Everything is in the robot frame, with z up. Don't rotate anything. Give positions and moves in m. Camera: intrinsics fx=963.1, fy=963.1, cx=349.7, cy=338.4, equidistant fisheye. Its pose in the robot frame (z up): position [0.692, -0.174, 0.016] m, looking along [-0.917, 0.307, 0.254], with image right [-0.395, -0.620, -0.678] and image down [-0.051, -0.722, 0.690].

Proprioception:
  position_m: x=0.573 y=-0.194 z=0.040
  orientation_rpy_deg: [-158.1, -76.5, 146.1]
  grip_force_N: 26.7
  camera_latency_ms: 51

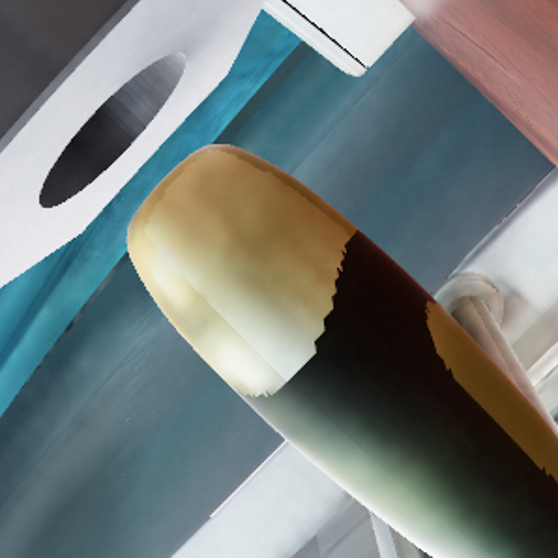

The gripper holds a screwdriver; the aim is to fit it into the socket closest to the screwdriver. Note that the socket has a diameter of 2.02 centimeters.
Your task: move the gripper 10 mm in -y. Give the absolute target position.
x=0.573 y=-0.204 z=0.040
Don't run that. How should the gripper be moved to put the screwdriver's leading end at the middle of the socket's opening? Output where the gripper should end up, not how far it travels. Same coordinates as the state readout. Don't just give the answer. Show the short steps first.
Now at x=0.573 y=-0.194 z=0.040
Move by x=0.006 y=0.004 z=-0.001
x: 0.573 + 0.006 = 0.579
y: -0.194 + 0.004 = -0.190
z: 0.040 - 0.001 = 0.039
Answer: x=0.579 y=-0.190 z=0.039
